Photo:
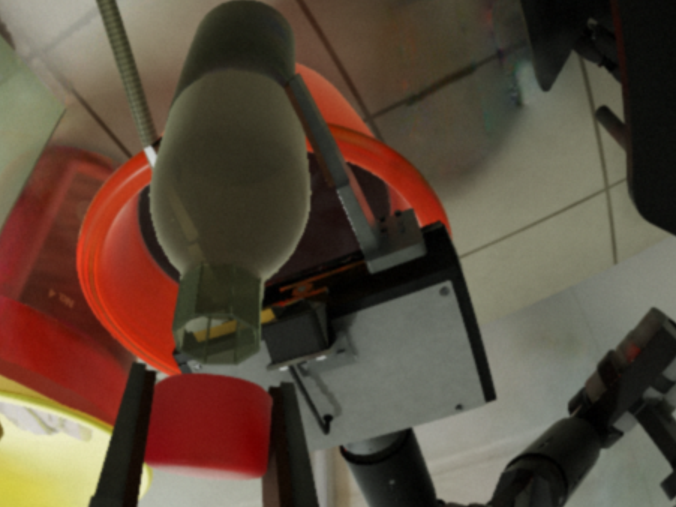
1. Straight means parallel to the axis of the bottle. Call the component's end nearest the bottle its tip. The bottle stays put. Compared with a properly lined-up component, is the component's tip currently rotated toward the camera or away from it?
The tip is rotated 18° toward the camera.

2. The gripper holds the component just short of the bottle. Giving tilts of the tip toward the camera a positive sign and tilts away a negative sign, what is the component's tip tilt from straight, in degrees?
+18°
